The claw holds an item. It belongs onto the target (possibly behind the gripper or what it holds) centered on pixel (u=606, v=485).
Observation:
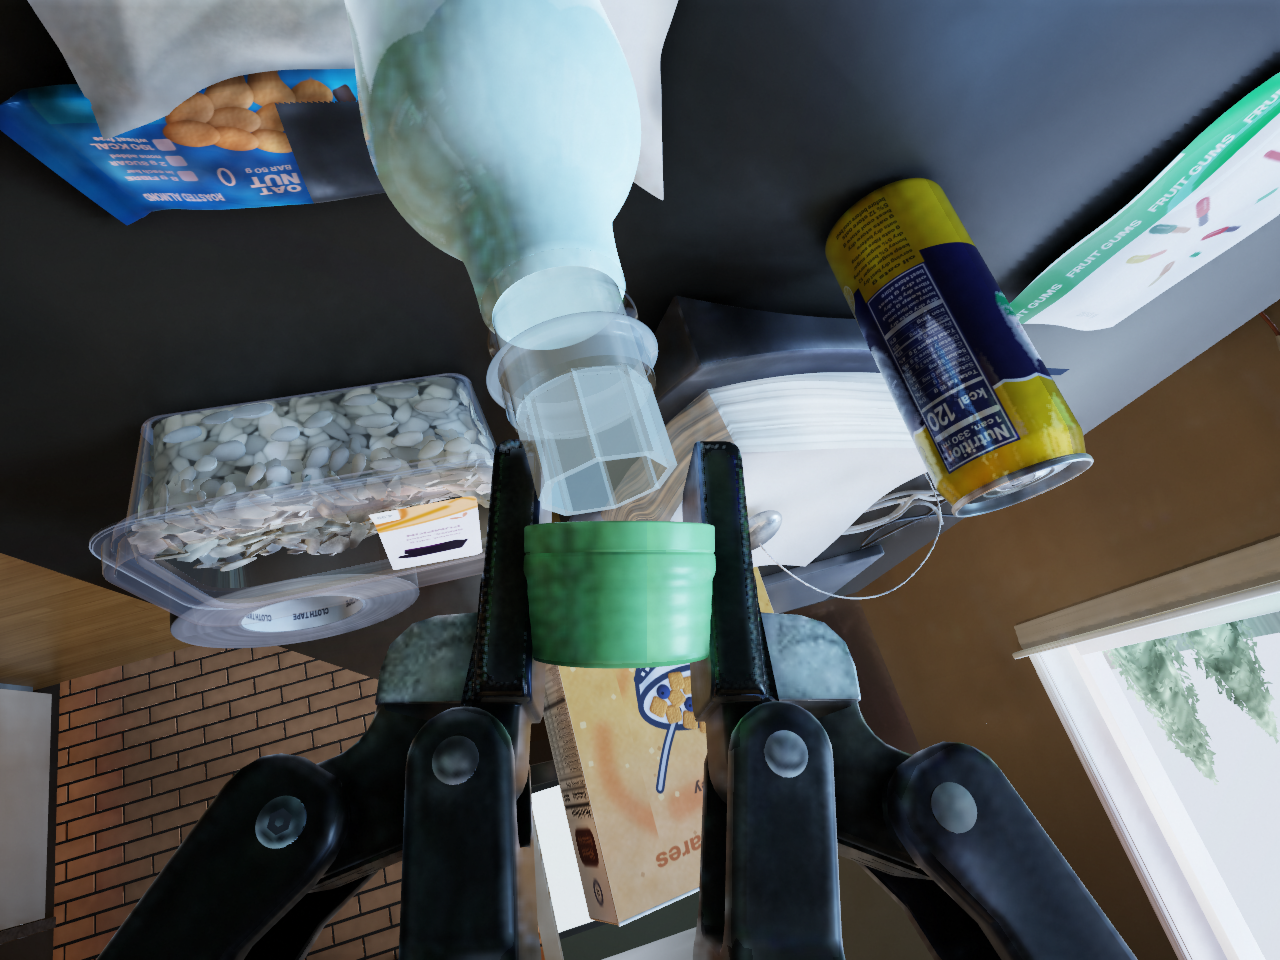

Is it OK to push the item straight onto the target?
Not yet. Tilt the item's back end 16° right and 14° toward the camera, pivoting on its leading end. Then push it straight on.
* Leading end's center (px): (619,526)
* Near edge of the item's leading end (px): (610,520)
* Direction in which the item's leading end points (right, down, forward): [-0.01, -0.99, 0.13]
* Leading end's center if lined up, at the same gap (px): (619,528)
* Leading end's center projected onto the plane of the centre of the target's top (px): (607,483)
